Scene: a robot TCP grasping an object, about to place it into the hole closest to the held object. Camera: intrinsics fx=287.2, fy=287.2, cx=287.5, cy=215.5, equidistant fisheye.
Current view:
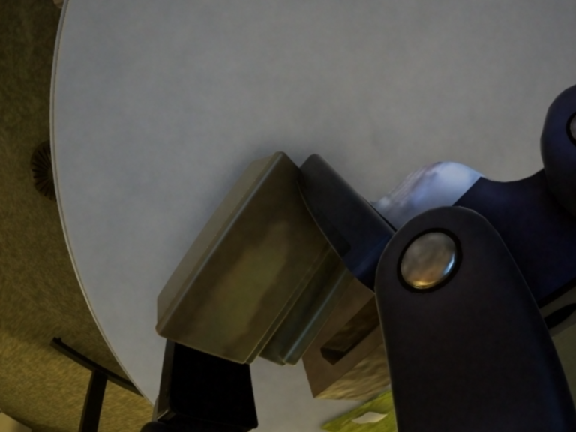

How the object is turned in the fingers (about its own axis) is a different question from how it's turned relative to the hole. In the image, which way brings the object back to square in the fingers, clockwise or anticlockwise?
clockwise
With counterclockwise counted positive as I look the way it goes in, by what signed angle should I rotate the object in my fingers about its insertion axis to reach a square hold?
-26°
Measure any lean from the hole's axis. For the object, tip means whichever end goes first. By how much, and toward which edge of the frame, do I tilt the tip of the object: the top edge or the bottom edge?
10° toward the top edge
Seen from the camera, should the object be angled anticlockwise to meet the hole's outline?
No
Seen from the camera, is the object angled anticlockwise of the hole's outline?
Yes
